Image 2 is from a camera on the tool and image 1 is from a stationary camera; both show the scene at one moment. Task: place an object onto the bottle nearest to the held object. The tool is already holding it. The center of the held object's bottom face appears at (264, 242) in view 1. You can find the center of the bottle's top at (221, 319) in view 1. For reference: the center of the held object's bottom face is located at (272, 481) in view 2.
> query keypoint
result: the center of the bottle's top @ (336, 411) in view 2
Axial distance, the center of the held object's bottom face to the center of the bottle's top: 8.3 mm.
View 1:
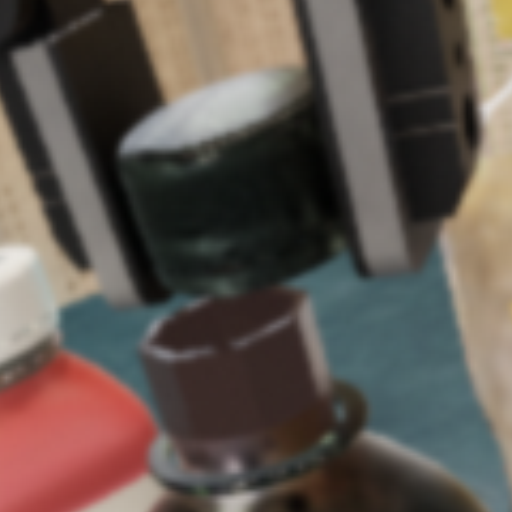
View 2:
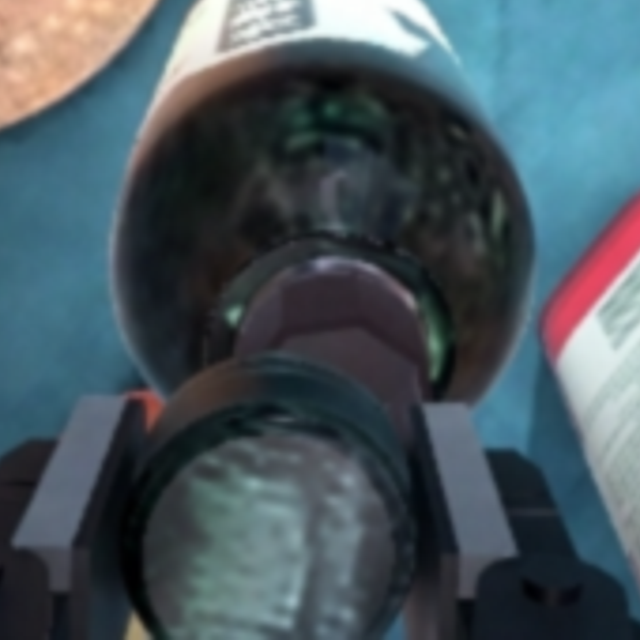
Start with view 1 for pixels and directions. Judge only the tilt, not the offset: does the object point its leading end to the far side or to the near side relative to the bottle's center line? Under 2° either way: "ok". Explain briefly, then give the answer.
If it were straight, the object would be seen about 74° from end-on
It's seen about 68° from end-on
Its rear end leans 74 - 68 = 6° to the near side, so its leading end points to the far side
Answer: far side
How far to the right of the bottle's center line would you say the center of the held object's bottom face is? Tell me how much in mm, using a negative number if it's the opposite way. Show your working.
Leading end at (264, 242), bottle at (221, 319)
Gap along the axis ≈ 8.3 mm
Pushed straight on, it lands at (280, 300)
Its miss has a component of 61.7 px right
Scale that way ≈ 7.48 px/mm
Offset = 61.7 / 7.48 = 8.2 mm
Answer: +8.2
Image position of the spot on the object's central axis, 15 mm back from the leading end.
(229, 135)
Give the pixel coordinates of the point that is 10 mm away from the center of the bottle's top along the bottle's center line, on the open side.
(201, 250)
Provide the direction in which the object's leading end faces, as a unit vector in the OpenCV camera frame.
[0.34, 0.81, 0.48]
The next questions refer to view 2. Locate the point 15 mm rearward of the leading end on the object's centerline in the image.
(270, 539)
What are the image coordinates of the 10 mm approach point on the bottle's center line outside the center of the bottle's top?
(339, 453)
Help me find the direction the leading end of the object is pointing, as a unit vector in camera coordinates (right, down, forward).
[-0.05, -0.10, 0.99]
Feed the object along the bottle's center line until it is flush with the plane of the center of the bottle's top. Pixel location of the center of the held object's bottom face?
(272, 445)
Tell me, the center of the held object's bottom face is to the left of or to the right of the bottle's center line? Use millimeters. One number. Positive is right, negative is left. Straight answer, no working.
-7.3
